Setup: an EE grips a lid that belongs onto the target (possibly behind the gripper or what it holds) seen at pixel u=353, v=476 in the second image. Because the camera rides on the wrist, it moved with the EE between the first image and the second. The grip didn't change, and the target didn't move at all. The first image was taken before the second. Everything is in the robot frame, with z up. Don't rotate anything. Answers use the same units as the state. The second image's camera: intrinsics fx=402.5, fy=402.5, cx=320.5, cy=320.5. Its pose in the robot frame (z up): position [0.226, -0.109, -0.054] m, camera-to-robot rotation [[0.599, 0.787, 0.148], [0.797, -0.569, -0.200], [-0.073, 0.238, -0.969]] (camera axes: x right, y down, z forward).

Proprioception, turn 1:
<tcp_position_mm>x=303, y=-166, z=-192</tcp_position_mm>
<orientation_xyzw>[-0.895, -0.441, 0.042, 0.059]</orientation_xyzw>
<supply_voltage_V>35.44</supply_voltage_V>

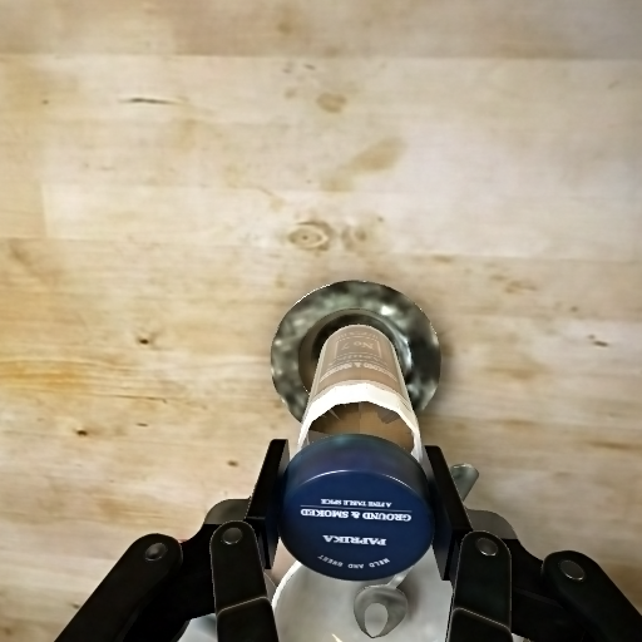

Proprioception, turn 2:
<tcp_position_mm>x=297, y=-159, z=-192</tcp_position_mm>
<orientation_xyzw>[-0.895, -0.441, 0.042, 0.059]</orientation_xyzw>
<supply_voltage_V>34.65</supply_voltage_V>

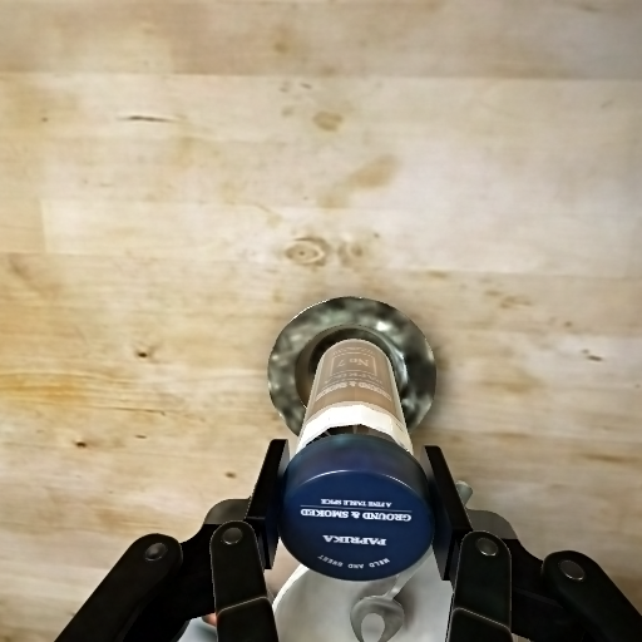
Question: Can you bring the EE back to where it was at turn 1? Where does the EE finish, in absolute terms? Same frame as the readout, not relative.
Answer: x=303, y=-166, z=-192
